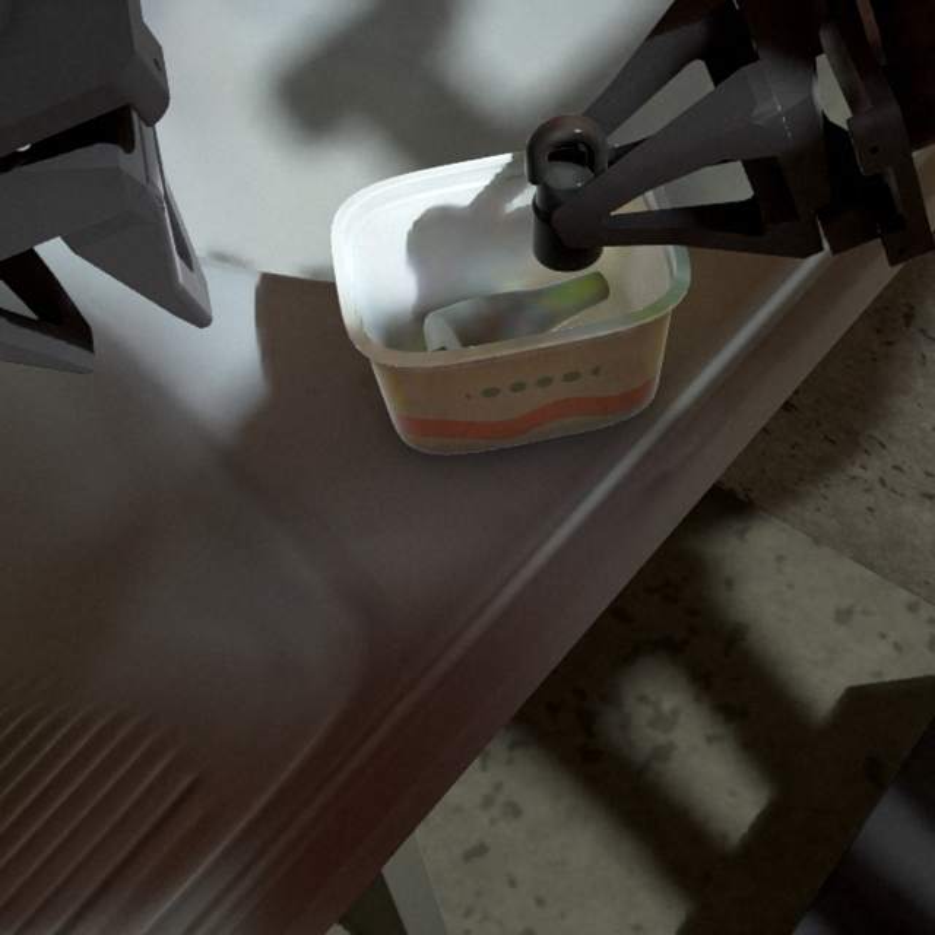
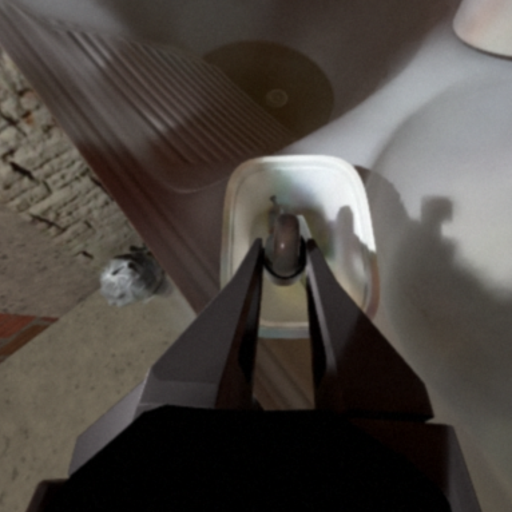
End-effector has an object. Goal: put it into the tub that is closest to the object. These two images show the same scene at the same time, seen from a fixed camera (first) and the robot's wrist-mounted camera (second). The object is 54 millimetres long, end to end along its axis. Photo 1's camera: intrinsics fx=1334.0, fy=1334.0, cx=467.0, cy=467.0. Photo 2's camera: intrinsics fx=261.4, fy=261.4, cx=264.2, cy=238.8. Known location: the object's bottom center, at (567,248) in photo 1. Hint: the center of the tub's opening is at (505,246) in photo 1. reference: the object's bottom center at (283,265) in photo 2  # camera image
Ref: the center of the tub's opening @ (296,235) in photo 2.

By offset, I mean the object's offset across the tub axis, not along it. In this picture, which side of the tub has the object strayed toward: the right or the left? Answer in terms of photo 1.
It has strayed toward the right.

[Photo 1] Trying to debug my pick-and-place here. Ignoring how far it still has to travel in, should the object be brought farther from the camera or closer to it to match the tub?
Farther
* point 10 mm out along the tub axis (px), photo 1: (503,224)
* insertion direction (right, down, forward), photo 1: [0.09, 0.59, 0.81]
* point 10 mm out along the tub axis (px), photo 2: (298,228)
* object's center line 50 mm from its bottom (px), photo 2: (287,235)
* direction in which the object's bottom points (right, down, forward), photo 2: [0.04, 0.33, 0.94]
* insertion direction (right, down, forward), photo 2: [0.04, 0.35, 0.94]
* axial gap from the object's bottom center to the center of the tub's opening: 2.3 mm
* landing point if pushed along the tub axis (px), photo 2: (283,266)
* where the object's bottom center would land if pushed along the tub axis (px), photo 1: (568,253)

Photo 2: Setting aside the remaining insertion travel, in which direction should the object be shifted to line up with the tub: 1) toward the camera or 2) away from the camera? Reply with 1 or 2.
2
